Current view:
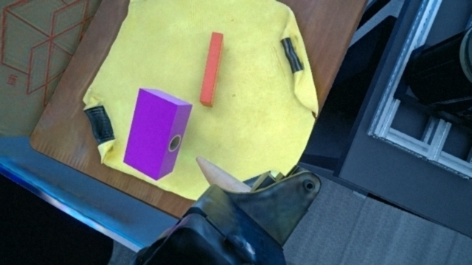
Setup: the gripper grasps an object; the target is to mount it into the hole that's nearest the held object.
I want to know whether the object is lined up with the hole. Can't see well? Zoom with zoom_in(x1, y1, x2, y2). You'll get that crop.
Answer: zoom_in(150, 120, 260, 230)
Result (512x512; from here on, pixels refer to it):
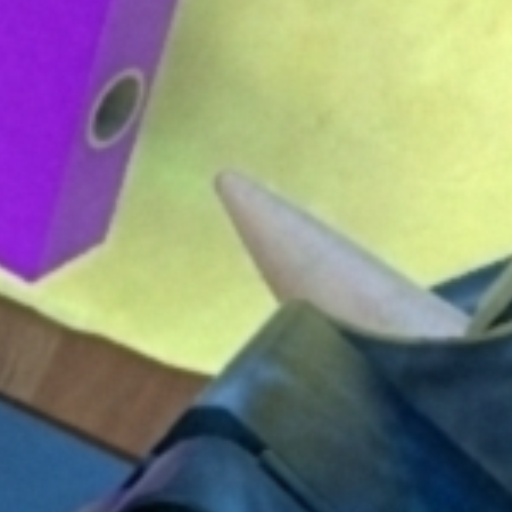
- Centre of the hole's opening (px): (117, 108)
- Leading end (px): (219, 173)
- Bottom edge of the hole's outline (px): (98, 140)
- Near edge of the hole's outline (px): (101, 100)
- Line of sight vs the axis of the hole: 63°
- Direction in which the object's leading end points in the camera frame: [-0.70, -0.63, 0.33]
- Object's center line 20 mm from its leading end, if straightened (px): (307, 218)
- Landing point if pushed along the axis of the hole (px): (103, 115)
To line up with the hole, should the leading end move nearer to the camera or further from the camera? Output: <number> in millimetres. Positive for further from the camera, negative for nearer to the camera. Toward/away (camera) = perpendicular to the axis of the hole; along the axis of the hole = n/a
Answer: +3.7
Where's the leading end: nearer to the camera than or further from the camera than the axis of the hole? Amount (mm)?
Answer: 3.7 mm nearer
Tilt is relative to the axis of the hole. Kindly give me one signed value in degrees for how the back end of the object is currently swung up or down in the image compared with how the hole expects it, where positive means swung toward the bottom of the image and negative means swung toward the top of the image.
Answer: +18°
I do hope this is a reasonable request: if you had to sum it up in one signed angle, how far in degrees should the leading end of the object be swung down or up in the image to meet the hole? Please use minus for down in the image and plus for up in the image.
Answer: -18°
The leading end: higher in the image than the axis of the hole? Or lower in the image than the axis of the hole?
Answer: Lower
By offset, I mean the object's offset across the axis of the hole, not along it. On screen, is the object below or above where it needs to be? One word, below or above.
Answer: below
